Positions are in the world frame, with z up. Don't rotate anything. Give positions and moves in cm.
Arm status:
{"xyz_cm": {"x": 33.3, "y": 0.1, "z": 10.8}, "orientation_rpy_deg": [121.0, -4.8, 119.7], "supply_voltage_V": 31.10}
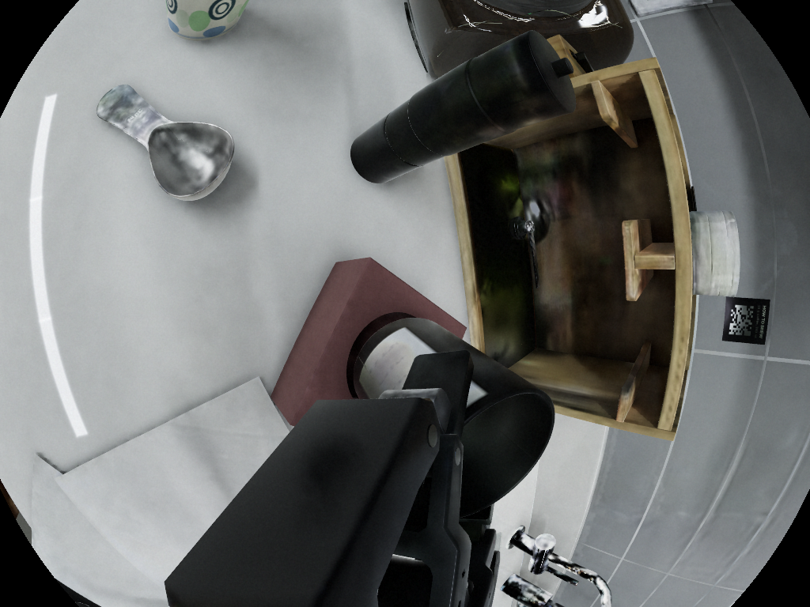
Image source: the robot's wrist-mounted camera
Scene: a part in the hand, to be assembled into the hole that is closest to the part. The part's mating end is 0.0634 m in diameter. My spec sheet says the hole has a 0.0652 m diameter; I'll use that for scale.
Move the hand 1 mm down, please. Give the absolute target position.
{"x": 33.3, "y": 0.1, "z": 10.7}
